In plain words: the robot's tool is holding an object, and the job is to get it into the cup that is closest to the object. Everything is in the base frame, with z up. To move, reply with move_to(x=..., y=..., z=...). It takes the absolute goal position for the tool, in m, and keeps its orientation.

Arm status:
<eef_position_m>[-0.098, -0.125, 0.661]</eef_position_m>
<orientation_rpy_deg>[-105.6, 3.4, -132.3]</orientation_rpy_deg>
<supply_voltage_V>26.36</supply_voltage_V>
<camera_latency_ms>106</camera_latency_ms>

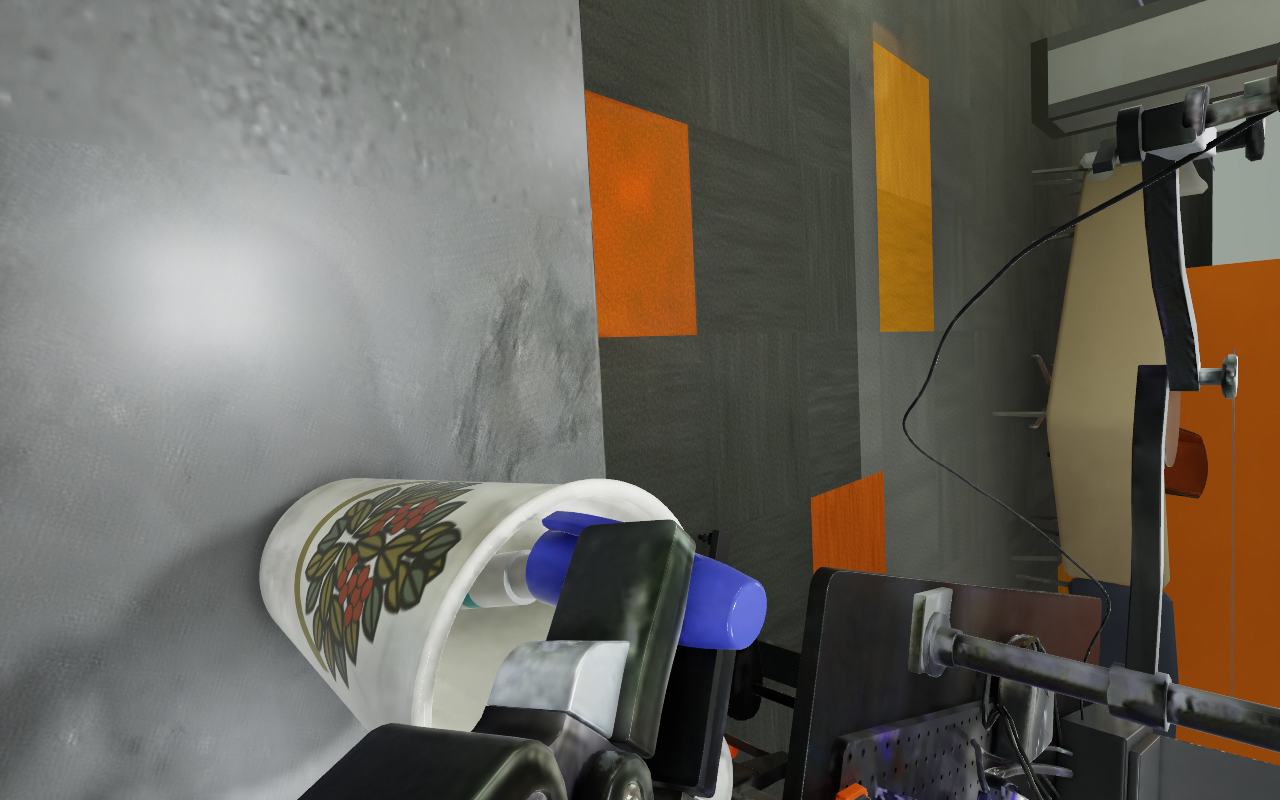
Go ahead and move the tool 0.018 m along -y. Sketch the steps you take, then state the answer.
Now at [-0.098, -0.125, 0.661]
Move by [0.000, -0.018, 0.000]
x: -0.098 + 0.000 = -0.098
y: -0.125 - 0.018 = -0.143
z: 0.661 + 0.000 = 0.661
Answer: move_to(x=-0.098, y=-0.143, z=0.661)
